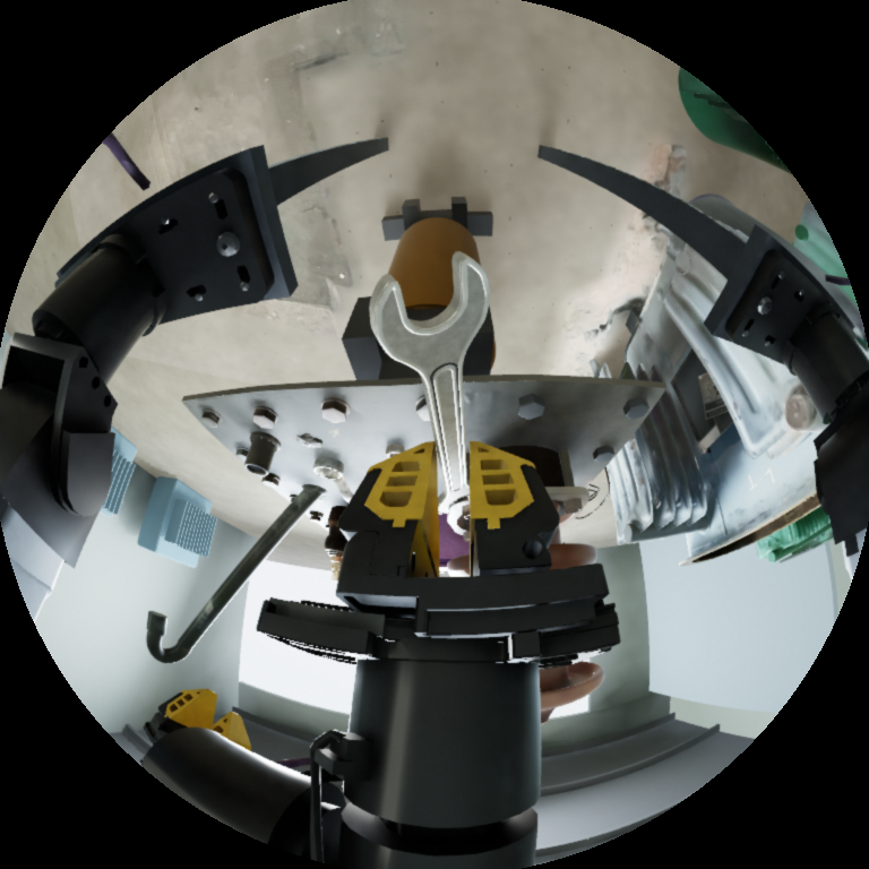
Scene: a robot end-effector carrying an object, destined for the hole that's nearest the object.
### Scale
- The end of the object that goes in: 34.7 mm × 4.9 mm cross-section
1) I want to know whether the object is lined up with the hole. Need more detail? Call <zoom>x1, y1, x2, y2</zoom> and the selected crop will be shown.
<zoom>310, 380, 520, 590</zoom>
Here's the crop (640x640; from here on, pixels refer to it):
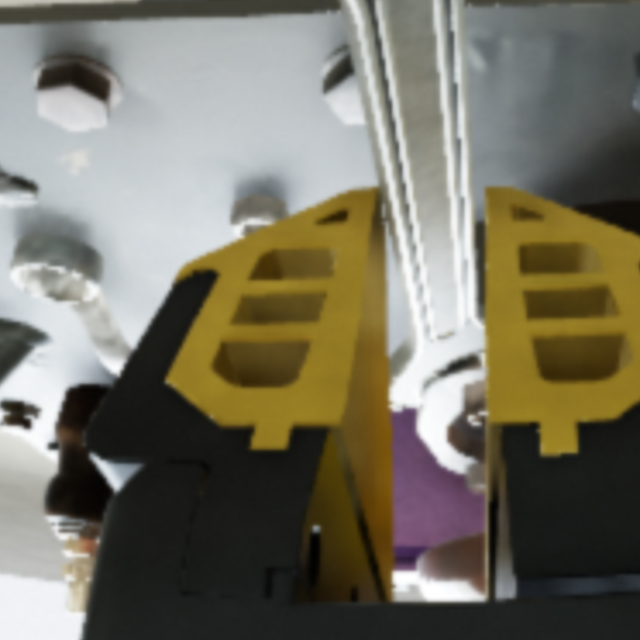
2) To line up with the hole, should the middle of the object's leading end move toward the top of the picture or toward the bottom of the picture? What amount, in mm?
down, 18.9 mm
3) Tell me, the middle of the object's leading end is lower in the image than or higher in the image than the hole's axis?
higher
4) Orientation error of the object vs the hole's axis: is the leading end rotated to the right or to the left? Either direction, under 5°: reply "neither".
neither
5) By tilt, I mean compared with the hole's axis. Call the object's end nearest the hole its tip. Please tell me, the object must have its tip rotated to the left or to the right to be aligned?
To the left.
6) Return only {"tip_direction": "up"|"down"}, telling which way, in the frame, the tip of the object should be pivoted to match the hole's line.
{"tip_direction": "down"}
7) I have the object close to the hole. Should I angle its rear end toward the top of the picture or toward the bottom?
Top
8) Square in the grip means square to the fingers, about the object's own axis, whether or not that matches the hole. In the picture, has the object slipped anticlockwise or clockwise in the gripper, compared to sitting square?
anticlockwise
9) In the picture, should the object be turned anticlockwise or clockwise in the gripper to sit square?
clockwise
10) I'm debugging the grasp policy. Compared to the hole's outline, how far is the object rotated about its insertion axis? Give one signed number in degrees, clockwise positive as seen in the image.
-27°
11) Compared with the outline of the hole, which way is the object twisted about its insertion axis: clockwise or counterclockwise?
It's twisted counterclockwise.
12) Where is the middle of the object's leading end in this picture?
(450, 378)
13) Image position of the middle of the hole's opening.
(433, 554)
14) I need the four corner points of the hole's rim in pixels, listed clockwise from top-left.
(384, 545), (482, 546), (482, 562), (384, 562)
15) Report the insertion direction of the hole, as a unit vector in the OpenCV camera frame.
[0.08, 0.55, 0.83]
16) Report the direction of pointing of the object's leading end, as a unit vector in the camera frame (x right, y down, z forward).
[0.11, 0.49, 0.86]
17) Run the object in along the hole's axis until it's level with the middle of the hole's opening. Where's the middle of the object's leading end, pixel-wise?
(453, 505)
